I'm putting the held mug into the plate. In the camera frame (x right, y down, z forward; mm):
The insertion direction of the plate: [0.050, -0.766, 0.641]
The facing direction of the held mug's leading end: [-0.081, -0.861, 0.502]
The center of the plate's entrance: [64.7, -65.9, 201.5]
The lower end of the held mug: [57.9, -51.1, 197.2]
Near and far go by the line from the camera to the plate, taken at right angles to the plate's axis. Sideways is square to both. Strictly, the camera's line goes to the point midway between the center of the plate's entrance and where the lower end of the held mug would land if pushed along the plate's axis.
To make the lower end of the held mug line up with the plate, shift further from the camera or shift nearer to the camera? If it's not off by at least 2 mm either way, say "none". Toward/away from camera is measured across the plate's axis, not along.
nearer
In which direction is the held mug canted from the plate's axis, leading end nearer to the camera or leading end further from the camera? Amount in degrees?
nearer, 12°
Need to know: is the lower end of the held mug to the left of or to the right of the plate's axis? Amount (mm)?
left, 8.1 mm
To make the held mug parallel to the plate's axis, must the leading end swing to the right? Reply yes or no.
yes
